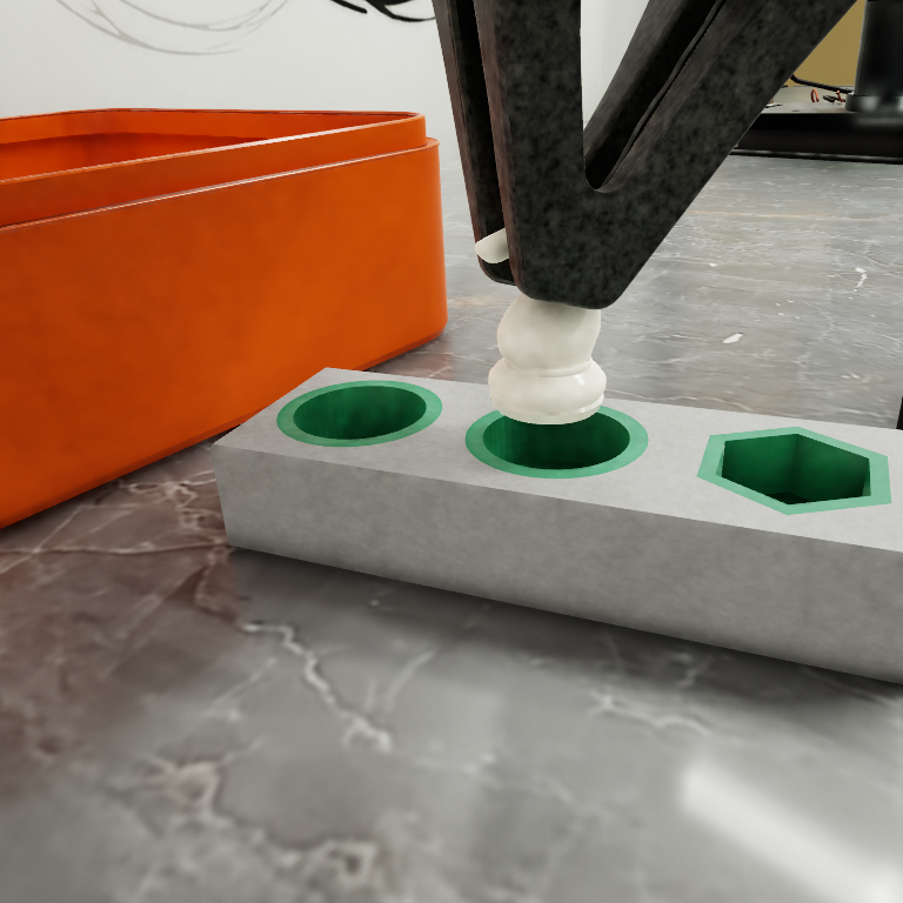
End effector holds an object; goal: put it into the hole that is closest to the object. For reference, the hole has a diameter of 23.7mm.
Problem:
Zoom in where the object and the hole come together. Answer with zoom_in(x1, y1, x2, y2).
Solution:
zoom_in(380, 250, 720, 590)
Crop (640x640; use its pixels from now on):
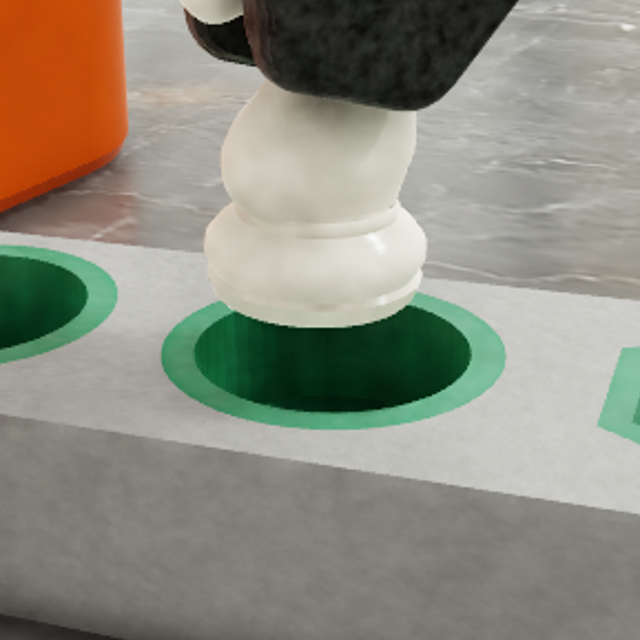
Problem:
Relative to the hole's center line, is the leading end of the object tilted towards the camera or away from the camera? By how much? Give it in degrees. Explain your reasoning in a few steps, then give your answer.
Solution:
If it were straight, the object would be seen about 67° from end-on
It's seen about 68° from end-on
Its back end leans 68 - 67 = 1° away from the camera, so its leading end points towards the camera
=> Towards, 1°
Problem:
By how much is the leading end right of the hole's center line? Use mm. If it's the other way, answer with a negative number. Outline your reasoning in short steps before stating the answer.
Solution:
Leading end at (312, 289), hole at (331, 349)
Gap along the axis ≈ 5.6 mm
Pushed straight in, it lands at (312, 349)
Its miss has a component of 18.4 px left
Scale that way ≈ 11.68 px/mm
Offset = 18.4 / 11.68 = 1.6 mm
=> -1.6
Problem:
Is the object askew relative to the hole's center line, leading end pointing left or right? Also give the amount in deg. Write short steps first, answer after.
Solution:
Leading end at (312, 289)
10 mm back along its center line: (317, 176)
If it were straight, that would be at (312, 177)
The difference has a component of 4.6 px right
At about 12.28 px/mm, that's 4.6 / 12.28 = 0.4 mm
Its back end leans asin(0.4 / 10) = 2° that way, so its leading end points left
=> Left, 2°
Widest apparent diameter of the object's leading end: 211 px
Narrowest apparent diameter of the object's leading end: 79 px
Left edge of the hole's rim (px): (193, 349)
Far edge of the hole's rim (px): (330, 294)
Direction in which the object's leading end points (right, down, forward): [0.01, 0.90, 0.43]
